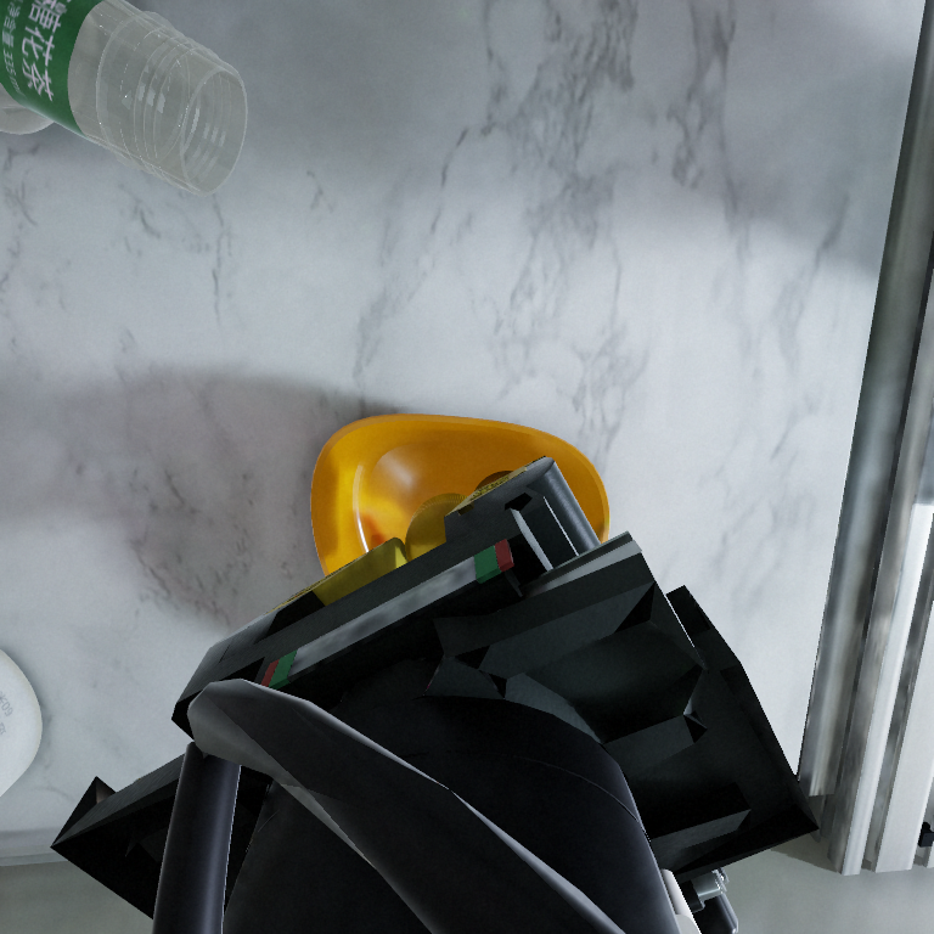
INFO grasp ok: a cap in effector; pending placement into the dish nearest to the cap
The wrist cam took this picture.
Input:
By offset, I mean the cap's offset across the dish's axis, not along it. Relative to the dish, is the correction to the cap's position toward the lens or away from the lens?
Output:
Away from the lens

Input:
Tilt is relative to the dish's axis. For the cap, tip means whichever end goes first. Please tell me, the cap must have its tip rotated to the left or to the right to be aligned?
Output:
To the left.

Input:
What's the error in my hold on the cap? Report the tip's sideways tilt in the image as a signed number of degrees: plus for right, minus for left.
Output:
5°

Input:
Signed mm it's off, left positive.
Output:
0.8 mm
